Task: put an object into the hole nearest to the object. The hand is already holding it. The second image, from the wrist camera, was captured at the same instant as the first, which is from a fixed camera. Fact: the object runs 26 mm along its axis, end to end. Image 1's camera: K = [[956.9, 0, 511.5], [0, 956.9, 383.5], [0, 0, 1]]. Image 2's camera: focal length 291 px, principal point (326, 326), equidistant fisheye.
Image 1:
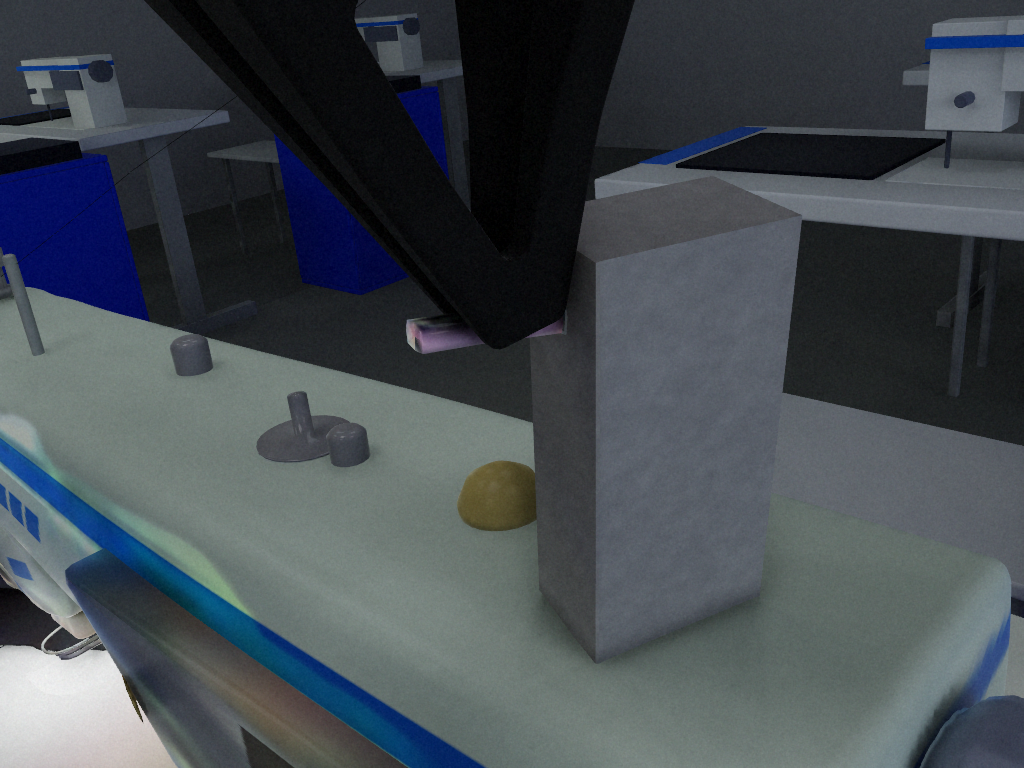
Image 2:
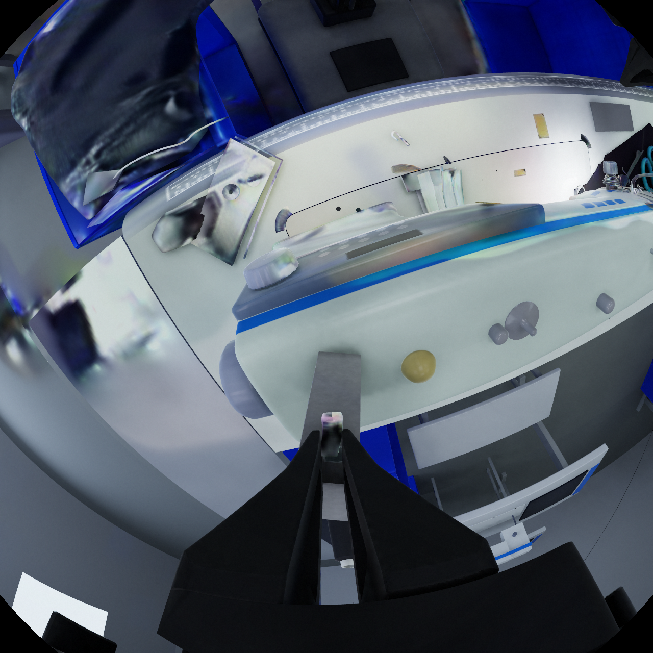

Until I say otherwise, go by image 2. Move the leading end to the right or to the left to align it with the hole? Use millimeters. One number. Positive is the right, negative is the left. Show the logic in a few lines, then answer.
Leading end at (329, 452), hole at (337, 454)
Gap along the axis ≈ 0.9 mm
Pushed straight in, it lands at (329, 453)
Its miss has a component of 7.8 px to the left
Scale that way ≈ 2.39 px/mm
Offset = 7.8 / 2.39 = 3.3 mm
So: 3.3

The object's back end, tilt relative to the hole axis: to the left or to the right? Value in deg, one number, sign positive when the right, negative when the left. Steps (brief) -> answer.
Leading end at (329, 452)
20 mm back along its center line: (331, 426)
If it were straight, that would be at (332, 422)
The difference has a component of 0.2 px to the left
At about 2.74 px/mm, that's 0.2 / 2.74 = 0.1 mm
Its back end leans asin(0.1 / 20) = 0° that way
So: 0

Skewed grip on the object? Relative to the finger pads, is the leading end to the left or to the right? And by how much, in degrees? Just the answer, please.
4 degrees left

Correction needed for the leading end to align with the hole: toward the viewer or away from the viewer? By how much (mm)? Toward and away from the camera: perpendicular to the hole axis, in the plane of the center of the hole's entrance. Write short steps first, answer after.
Image 2: leading end at (329, 452), hole at (337, 454)
Image 1: leading end at (554, 316), hole at (551, 308)
Let g be the gap along the axis, d the offset away from image 2's camera, and s the offset to the right in image 2
s ≈ -3.3 mm
In image 2 it looks 0.5 mm out along the axis: 0.56 g + 0.83 d + 0.02 s = 0.5
In image 1 it looks -0.3 mm out along the axis: 0.91 g + 0.19 d + 0.36 s = -0.3
Solving: g = 1.0 mm, d = 0.0 mm
So: 0.0 mm

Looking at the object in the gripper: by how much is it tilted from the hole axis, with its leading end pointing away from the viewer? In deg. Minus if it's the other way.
6

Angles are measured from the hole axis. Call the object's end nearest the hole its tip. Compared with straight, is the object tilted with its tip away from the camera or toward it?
It's tilted with its tip away from the camera.
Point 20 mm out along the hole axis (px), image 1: (446, 333)
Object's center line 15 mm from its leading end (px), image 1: (475, 328)
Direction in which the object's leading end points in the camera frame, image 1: [0.90, -0.16, 0.40]
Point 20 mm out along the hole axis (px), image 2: (340, 424)
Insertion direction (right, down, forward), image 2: [-0.04, 0.86, 0.51]
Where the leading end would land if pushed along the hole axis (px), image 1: (559, 315)

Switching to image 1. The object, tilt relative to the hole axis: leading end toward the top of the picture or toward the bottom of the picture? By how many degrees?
5 degrees down

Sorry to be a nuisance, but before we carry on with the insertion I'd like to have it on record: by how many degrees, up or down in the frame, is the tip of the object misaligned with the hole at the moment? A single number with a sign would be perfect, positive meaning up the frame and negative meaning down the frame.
-5°
